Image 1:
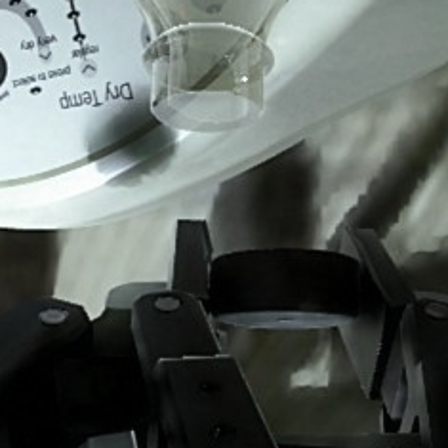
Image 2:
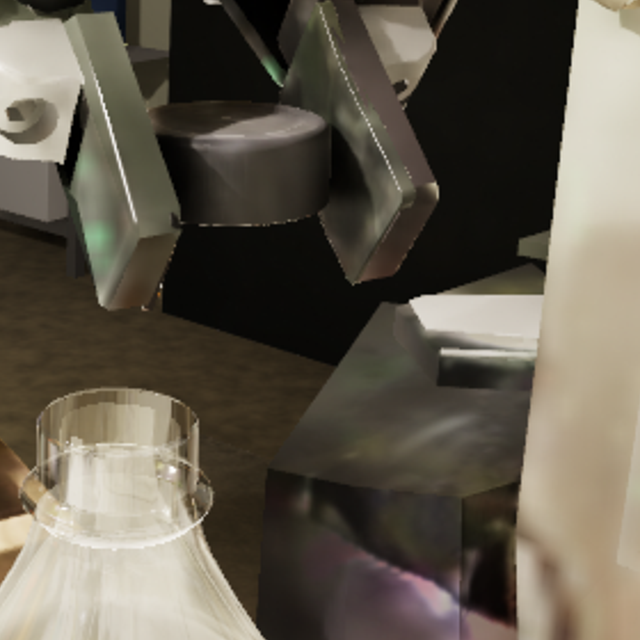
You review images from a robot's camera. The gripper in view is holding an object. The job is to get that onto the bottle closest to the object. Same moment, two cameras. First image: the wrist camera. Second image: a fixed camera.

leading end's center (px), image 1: x=285, y=263
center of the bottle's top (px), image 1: x=207, y=113
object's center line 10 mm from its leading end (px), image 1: x=284, y=312
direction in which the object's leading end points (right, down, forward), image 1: [0.04, -0.94, 0.34]
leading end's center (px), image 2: x=225, y=197
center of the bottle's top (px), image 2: x=118, y=417
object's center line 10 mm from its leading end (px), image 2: x=226, y=130
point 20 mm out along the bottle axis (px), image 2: x=120, y=291
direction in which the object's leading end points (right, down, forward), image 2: [0.00, 0.95, 0.32]
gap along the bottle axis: 32.7 mm
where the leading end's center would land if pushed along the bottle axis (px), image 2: x=216, y=403
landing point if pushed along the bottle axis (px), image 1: x=282, y=114
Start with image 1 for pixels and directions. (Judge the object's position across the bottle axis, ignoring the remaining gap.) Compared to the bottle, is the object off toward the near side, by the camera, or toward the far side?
Toward the far side, 1.0 mm.
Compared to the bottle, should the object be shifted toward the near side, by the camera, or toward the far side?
Toward the near side, 1.0 mm.
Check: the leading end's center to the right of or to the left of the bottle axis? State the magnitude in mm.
16.2 mm right
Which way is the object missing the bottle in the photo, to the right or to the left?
It's missing it to the right.
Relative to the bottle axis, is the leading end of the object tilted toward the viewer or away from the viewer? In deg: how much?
0 deg
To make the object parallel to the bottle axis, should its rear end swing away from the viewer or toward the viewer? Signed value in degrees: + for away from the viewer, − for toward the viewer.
0
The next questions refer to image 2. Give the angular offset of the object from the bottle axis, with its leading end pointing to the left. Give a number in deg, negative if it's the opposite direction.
-1
